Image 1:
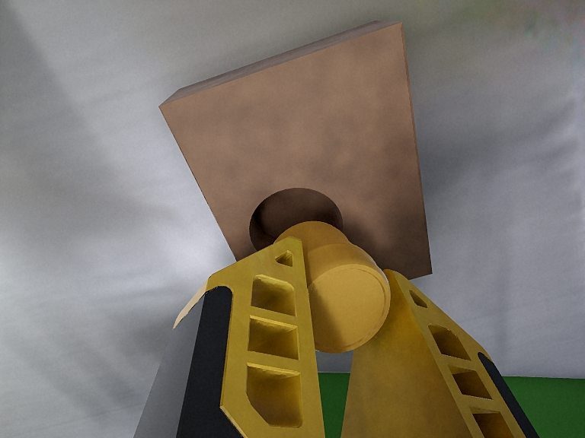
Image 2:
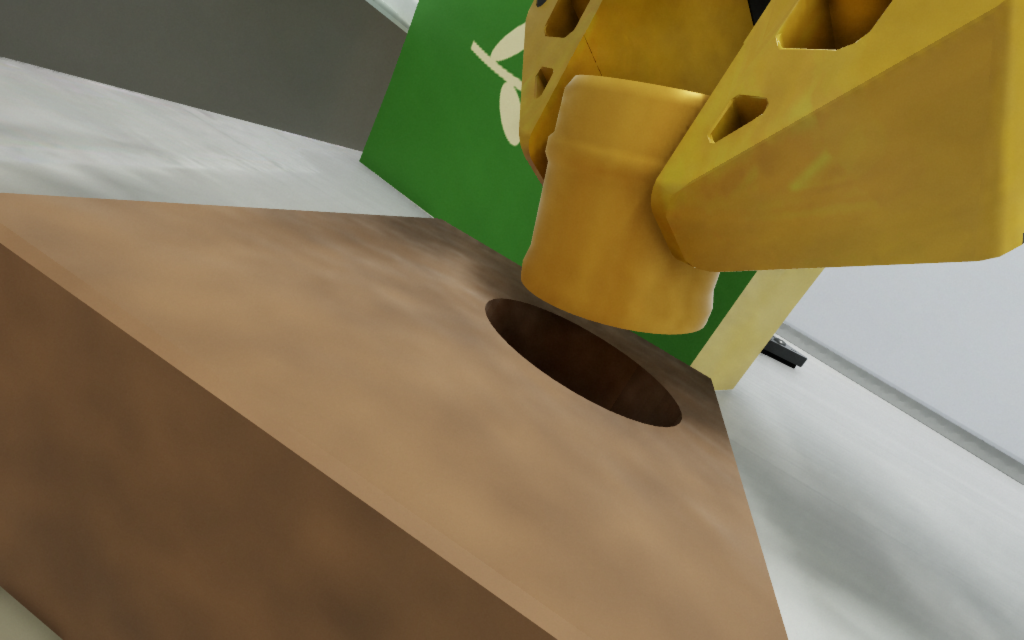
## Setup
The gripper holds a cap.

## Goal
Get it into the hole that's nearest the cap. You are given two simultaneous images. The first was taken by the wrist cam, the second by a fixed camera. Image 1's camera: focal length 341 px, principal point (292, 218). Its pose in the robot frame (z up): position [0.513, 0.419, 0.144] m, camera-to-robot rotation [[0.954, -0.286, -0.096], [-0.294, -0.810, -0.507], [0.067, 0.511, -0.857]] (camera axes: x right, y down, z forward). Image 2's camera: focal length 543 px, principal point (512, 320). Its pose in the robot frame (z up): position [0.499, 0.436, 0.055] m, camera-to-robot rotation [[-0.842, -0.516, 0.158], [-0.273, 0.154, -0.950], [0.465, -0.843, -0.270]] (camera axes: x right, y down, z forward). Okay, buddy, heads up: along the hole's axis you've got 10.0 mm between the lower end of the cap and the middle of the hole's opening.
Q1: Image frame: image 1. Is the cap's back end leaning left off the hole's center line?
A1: no
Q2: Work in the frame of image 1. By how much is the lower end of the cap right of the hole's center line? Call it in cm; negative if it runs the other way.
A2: 0.29
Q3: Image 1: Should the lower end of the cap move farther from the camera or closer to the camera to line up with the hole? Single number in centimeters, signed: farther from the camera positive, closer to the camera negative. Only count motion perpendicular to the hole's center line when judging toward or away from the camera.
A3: -0.91
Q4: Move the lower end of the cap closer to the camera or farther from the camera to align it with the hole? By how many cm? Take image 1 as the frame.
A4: closer, 0.91 cm
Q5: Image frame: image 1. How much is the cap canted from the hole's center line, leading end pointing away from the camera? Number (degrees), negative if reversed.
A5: 11
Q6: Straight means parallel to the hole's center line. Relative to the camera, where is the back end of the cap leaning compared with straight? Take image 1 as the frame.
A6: Toward the camera
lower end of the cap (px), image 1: (309, 262)
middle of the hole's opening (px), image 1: (296, 230)
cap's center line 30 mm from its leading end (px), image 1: (339, 303)
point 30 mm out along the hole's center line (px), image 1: (303, 280)
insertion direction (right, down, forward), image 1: [-0.07, -0.51, 0.86]
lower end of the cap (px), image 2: (612, 294)
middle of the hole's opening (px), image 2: (583, 356)
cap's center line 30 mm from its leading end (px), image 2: (659, 120)
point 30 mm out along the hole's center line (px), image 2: (681, 194)
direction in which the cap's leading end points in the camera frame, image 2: [-0.19, 0.91, 0.36]
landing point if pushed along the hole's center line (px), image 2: (584, 340)
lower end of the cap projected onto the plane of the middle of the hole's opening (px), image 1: (306, 247)
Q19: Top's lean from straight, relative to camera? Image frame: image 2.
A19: 9° toward the camera.
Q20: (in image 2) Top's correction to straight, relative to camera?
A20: 9° away from the camera.
